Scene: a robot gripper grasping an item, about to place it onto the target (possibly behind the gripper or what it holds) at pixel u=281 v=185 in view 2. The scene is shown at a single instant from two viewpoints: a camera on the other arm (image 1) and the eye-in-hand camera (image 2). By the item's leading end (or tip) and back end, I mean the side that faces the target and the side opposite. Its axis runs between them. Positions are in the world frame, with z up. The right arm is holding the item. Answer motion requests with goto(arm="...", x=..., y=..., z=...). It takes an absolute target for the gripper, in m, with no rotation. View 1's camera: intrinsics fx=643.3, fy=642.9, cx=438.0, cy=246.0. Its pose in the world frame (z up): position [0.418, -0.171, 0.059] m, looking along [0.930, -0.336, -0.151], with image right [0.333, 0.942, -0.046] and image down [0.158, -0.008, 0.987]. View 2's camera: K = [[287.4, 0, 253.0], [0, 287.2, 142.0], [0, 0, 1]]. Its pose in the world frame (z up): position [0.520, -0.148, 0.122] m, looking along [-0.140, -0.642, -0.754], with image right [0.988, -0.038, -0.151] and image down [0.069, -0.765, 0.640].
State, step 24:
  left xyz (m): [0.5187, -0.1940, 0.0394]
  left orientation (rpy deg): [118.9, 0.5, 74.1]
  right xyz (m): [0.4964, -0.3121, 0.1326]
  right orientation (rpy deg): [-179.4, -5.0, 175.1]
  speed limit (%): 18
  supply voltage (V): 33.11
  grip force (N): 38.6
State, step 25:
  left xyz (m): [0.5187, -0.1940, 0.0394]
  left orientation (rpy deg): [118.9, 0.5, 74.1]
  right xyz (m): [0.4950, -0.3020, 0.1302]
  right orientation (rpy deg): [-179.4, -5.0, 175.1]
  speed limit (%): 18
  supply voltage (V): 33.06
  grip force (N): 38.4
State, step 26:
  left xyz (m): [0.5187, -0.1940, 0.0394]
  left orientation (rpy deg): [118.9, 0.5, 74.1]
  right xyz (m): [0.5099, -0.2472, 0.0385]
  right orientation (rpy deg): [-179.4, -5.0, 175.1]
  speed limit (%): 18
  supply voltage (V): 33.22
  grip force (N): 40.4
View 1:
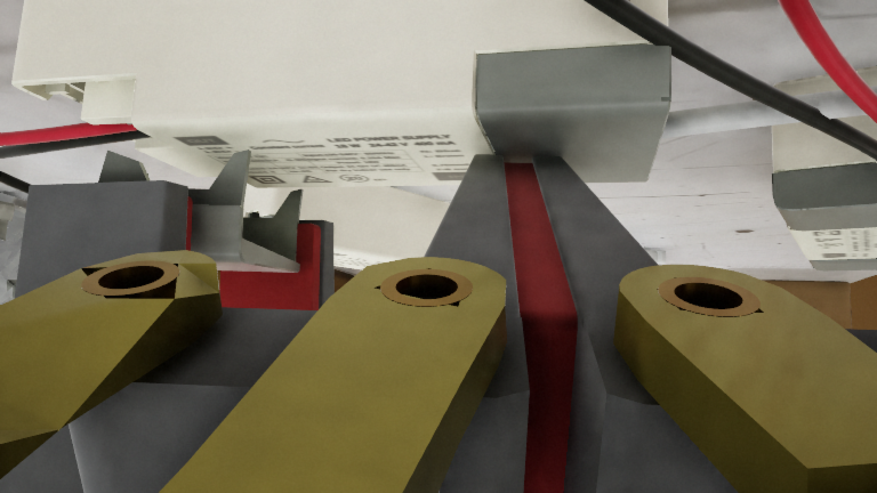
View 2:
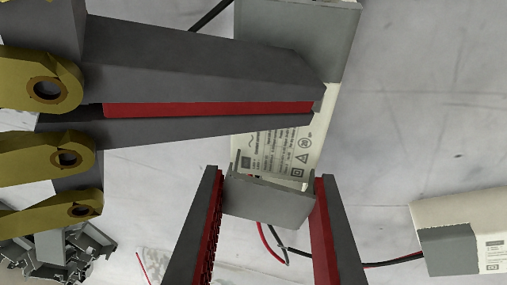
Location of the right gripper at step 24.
[0.4964, -0.3121, 0.1326]

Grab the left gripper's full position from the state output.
[0.5187, -0.1940, 0.0394]

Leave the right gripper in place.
goto(arm="right", x=0.5099, y=-0.2472, z=0.0385)

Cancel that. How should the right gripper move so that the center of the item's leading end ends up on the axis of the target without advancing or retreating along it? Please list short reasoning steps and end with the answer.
Now at [0.5099, -0.2472, 0.0385]
Move by [0.0059, -0.0107, 0.0000]
x: 0.5099 + 0.0059 = 0.5158
y: -0.2472 - 0.0107 = -0.2579
z: 0.0385 + 0.0000 = 0.0385
Answer: goto(arm="right", x=0.5158, y=-0.2579, z=0.0385)
